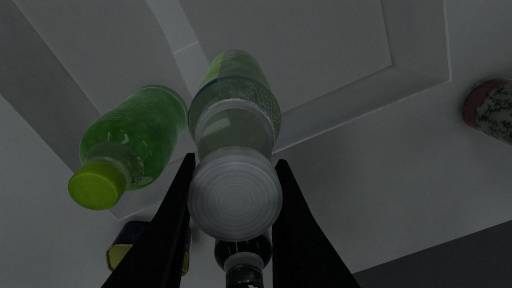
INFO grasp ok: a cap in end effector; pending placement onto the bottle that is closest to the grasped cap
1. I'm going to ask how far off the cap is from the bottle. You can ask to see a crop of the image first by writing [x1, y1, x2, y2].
[140, 68, 360, 288]
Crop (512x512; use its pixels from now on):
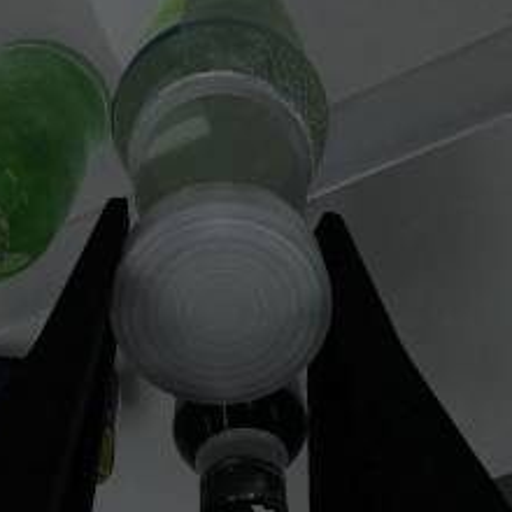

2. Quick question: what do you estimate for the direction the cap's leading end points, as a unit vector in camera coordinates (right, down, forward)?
[-0.09, -0.29, 0.95]

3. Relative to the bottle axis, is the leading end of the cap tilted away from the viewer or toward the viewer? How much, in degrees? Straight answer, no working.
9° away

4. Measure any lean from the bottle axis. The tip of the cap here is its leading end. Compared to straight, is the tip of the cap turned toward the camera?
No

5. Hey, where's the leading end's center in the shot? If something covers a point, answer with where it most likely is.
(222, 279)

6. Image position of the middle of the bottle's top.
(222, 195)

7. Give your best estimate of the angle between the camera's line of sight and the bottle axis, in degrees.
28

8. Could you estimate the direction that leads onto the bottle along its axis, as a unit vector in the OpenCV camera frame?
[-0.07, -0.44, 0.90]

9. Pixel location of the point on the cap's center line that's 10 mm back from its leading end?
(222, 304)

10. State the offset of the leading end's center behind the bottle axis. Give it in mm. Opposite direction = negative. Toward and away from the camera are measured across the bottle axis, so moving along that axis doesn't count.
14.3

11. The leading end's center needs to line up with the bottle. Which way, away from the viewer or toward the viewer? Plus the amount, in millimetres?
14.3 mm toward

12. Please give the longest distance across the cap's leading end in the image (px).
206

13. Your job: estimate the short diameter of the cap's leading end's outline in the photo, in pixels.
185

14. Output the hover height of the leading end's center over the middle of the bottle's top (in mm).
8.1

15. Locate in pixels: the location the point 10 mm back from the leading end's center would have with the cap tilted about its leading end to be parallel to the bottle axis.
(222, 311)
